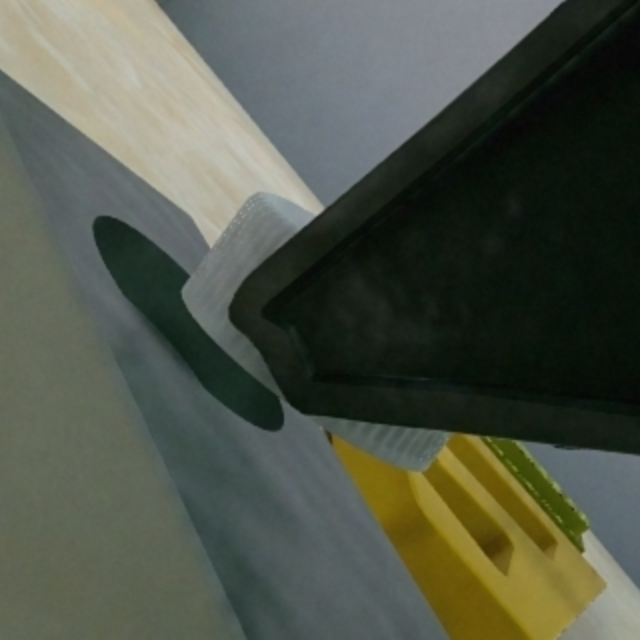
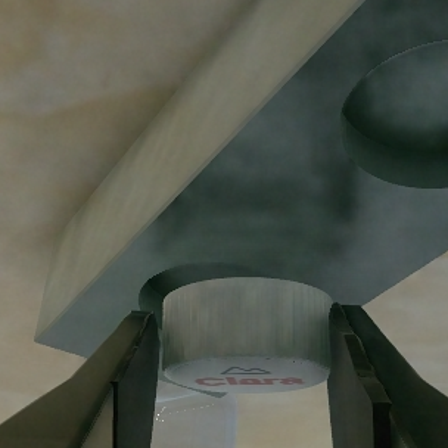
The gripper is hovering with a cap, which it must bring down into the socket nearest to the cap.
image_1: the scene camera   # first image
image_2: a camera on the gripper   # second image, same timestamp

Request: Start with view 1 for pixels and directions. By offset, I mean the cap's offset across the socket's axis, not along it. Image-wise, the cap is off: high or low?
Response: Low
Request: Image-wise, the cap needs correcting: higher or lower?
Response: Higher
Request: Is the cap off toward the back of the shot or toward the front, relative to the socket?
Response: Toward the front
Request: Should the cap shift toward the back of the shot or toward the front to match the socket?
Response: Toward the back
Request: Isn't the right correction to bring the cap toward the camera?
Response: No
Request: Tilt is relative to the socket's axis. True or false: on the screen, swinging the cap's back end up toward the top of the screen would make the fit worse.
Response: True
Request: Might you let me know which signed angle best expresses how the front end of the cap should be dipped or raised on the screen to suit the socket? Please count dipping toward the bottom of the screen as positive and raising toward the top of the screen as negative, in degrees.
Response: -13°
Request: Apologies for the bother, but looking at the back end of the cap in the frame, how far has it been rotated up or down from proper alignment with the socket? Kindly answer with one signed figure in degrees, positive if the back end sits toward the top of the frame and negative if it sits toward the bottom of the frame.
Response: +13°
